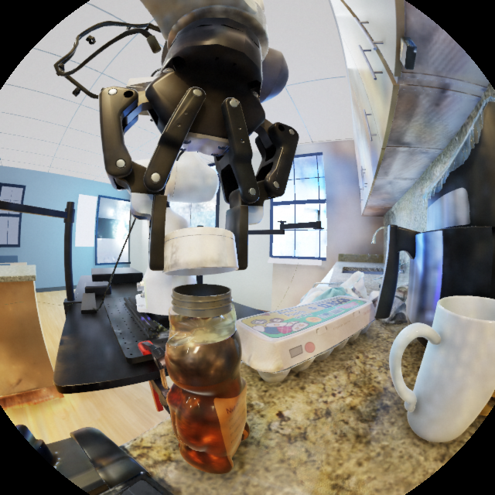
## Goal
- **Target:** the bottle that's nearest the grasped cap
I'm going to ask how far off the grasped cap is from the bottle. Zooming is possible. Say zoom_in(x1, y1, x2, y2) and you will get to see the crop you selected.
zoom_in(150, 220, 260, 330)
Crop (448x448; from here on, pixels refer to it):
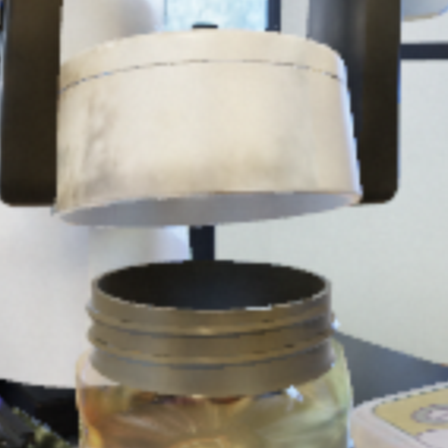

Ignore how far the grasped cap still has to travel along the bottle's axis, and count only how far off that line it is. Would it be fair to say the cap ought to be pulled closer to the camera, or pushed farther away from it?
pushed

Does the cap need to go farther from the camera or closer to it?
Farther from the camera, by 3 mm.

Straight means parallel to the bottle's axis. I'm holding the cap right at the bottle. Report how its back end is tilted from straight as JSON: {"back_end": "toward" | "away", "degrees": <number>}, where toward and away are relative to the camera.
{"back_end": "away", "degrees": 13}

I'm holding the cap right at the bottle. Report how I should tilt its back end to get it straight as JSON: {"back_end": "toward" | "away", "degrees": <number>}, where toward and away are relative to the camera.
{"back_end": "toward", "degrees": 13}

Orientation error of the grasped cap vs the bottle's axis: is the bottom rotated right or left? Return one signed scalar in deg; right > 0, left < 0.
4

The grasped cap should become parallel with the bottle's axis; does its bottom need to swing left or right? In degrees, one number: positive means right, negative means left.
-4
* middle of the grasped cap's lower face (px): (206, 212)
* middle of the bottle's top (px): (211, 282)
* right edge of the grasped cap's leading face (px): (359, 202)
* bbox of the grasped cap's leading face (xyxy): [50, 191, 361, 228]
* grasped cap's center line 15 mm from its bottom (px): (199, 101)
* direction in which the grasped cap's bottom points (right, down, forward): [0.10, 0.97, -0.20]
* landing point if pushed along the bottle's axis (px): (207, 287)
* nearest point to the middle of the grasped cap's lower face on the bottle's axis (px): (210, 209)
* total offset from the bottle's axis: 3 mm
